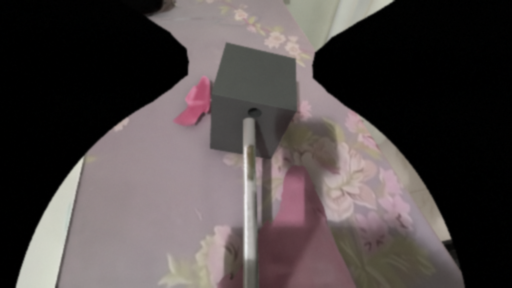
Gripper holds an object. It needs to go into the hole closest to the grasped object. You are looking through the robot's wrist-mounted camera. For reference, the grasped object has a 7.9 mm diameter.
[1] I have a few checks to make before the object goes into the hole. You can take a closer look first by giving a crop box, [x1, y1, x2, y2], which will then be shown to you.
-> [190, 50, 290, 150]
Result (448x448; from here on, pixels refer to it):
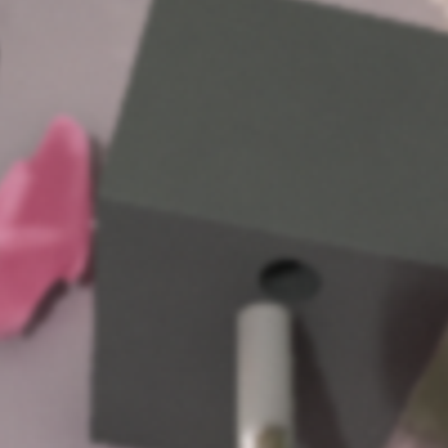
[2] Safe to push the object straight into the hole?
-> Not yet. Swing the object's tail end 7° to the left and 11° nearer to the camera, pivoting on its leading end. Move the object 3.2 mm to the right and 2.2 mm nearer to the camera. Then guide it straight in.
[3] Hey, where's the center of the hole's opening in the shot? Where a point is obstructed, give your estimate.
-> x=290, y=281
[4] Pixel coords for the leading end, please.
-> x=264, y=315
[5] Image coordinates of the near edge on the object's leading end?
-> x=266, y=302
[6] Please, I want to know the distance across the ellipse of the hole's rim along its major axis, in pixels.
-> 63 px
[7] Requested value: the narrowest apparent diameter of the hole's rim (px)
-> 42 px
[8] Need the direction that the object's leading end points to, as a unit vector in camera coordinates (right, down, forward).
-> [-0.02, -0.93, 0.38]
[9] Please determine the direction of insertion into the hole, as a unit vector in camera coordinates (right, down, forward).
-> [0.09, -0.83, 0.55]
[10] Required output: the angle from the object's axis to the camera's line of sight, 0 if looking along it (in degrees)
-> 62°
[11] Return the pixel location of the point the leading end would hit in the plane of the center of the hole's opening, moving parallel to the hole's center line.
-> x=268, y=288
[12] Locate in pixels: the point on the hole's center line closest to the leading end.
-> x=287, y=308
